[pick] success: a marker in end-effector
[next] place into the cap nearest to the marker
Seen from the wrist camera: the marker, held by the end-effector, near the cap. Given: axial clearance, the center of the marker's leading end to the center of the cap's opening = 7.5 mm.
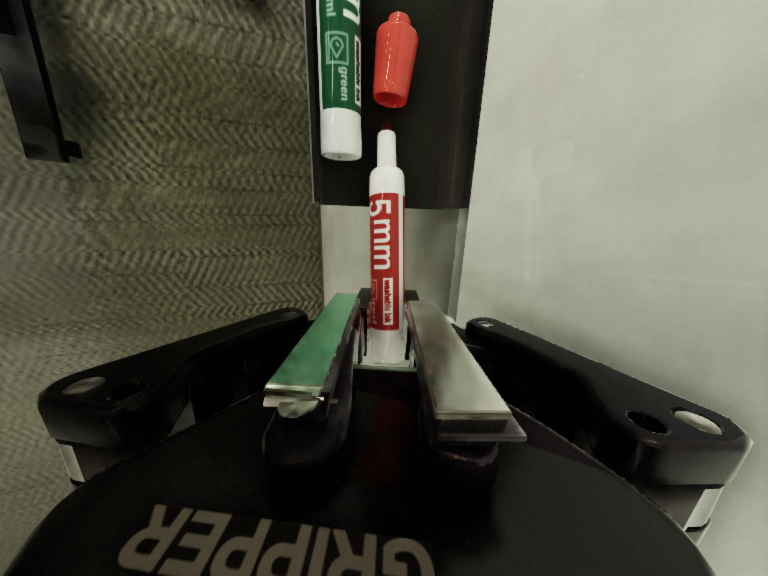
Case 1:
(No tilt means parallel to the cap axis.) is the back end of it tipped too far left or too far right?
right
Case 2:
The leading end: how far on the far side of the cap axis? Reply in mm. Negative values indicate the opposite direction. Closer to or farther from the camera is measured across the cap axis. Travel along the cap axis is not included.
+4.9
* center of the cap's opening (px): [389, 100]
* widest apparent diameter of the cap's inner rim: 30 px
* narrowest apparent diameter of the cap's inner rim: 14 px
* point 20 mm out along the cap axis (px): [383, 148]
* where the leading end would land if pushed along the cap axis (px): [388, 105]
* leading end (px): [386, 123]
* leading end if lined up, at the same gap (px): [387, 119]
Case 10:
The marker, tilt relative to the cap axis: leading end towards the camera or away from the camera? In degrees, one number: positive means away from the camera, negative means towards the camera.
+10
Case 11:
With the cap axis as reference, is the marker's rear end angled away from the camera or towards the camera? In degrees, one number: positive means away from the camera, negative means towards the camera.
-10
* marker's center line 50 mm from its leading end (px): [387, 228]
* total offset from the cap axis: 4.9 mm
